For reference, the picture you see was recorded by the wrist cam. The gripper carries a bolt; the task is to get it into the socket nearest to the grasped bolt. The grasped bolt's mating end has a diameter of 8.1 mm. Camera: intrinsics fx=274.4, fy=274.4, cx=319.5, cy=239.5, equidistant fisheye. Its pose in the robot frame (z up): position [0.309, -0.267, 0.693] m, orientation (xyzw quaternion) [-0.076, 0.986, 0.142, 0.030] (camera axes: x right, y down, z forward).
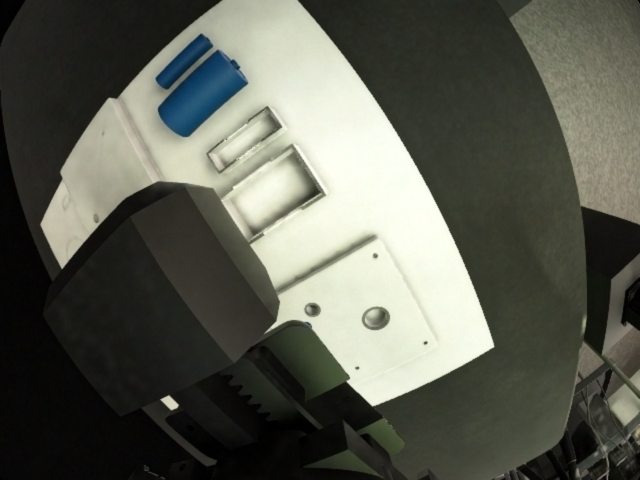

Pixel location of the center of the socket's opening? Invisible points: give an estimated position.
(312, 309)
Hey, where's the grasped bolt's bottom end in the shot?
(305, 326)
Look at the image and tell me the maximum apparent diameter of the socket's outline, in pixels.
12 px
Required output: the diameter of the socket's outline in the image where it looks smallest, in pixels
10 px
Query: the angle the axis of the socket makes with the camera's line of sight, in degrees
31.3°
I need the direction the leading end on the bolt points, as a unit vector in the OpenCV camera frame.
[0.11, -0.27, 0.96]
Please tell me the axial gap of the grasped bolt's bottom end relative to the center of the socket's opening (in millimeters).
30.2 mm
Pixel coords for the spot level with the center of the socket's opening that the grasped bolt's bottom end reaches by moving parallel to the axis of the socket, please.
(310, 304)
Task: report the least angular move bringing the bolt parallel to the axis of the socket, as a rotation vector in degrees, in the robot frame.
[0, -2, 0]
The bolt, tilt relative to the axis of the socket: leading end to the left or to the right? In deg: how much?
Unclear from this view: probably between 8.0° left and 35.0° right. I'd look again from closer, or from another side.
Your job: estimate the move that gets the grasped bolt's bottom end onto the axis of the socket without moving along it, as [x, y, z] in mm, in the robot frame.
[-1.8, 4.6, 0.0]
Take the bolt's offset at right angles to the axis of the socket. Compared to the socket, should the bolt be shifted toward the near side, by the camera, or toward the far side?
Toward the far side, 4.5 mm.
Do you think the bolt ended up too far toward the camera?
Yes
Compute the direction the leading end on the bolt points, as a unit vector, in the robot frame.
[-0.03, 0.00, -1.00]
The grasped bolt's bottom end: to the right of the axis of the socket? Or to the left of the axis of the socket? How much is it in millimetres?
Left, 2.0 mm
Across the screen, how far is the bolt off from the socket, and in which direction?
2.0 mm to the left
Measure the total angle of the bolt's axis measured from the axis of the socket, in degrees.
1.8°
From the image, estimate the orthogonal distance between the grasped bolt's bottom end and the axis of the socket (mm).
5.0 mm
